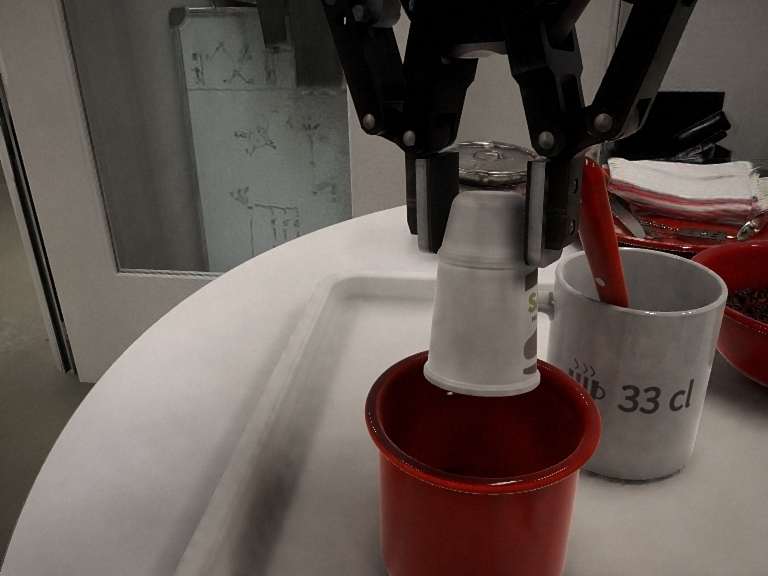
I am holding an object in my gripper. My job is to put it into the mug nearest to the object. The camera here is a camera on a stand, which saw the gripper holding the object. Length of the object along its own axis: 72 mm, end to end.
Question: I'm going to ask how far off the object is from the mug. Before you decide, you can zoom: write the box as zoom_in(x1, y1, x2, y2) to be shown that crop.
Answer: zoom_in(190, 100, 650, 560)
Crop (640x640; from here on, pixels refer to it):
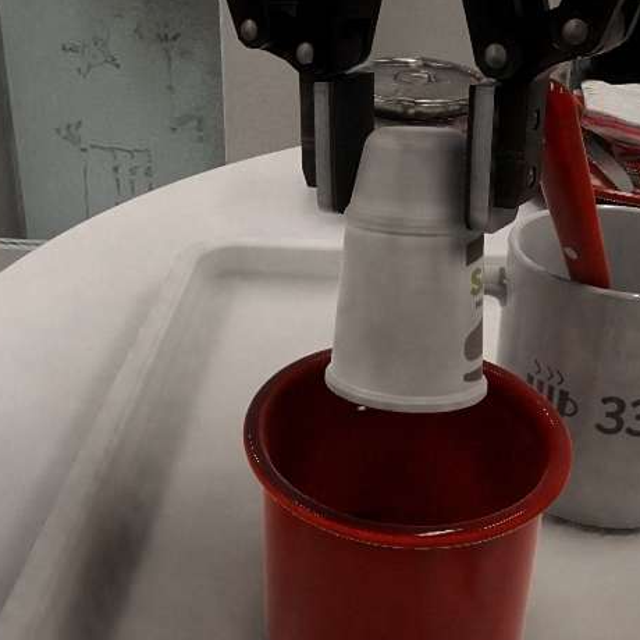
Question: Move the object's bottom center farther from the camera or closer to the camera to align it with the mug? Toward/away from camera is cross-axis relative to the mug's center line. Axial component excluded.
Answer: closer
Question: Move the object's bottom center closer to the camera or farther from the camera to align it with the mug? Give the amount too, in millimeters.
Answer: 5.4 mm closer
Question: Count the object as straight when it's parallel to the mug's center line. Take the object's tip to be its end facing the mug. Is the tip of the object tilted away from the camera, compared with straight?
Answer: No
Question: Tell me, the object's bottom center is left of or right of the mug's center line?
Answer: left
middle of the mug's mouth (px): (405, 425)
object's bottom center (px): (404, 384)
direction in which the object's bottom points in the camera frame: [-0.02, 0.98, 0.21]
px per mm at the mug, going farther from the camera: 2.1
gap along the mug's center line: 10.3 mm
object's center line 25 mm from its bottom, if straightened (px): (409, 306)
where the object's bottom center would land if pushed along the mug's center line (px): (403, 414)
